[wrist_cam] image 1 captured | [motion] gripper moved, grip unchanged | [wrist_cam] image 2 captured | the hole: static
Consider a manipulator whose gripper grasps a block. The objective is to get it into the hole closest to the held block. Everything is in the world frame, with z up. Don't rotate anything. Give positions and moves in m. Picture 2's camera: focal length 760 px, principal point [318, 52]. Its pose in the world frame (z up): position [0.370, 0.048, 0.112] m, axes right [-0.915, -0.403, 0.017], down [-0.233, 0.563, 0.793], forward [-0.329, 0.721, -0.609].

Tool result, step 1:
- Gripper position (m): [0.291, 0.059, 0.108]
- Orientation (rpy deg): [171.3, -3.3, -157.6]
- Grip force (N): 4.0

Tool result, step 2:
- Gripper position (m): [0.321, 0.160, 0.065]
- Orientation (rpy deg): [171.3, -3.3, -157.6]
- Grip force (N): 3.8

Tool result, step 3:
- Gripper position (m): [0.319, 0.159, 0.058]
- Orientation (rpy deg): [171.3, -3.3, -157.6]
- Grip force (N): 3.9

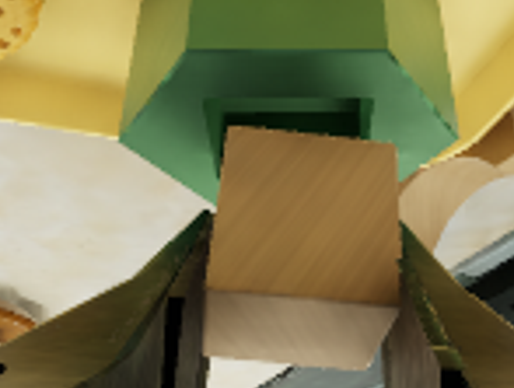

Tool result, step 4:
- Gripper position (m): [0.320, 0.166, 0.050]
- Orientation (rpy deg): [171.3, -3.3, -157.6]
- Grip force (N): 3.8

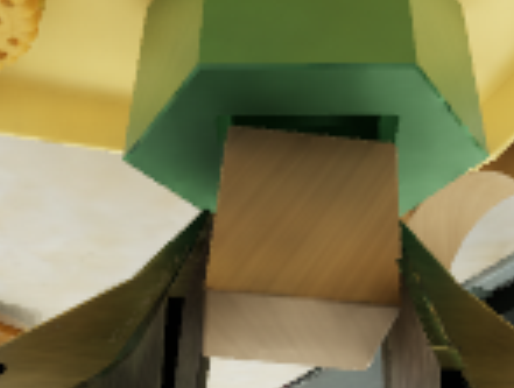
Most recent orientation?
[171.3, -3.3, -157.6]
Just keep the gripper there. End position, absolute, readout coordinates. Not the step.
[0.320, 0.166, 0.050]
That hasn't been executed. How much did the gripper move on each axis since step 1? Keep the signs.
[0.029, 0.107, -0.058]
